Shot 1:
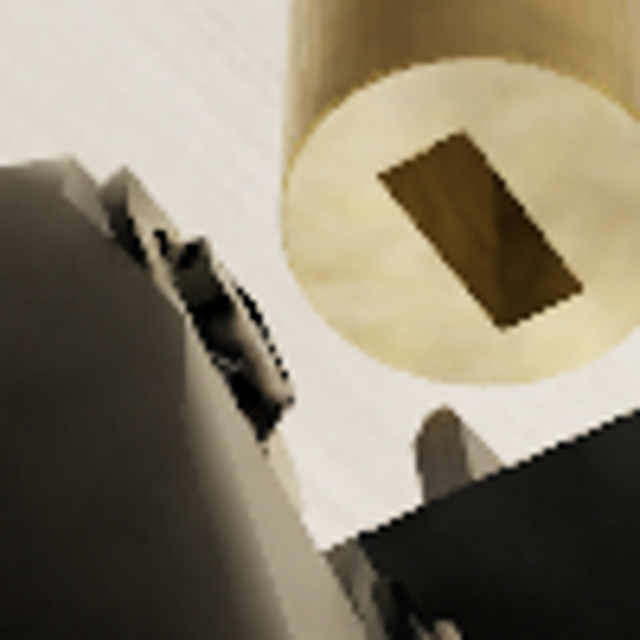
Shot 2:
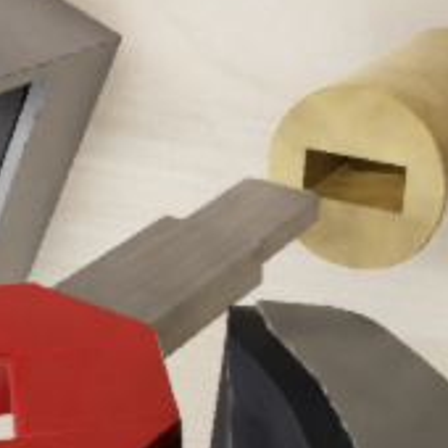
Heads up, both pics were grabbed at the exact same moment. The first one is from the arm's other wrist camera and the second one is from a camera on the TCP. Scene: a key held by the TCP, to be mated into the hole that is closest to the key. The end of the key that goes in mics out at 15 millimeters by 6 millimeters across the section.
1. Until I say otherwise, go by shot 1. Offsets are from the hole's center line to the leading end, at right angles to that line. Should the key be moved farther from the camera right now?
No
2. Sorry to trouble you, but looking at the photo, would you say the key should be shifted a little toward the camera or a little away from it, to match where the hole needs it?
toward
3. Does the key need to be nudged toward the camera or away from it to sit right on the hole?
Toward it
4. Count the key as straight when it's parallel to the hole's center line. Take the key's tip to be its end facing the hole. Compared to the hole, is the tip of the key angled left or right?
Left.
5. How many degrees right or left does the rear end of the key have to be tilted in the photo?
9° left.
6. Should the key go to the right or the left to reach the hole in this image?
The right
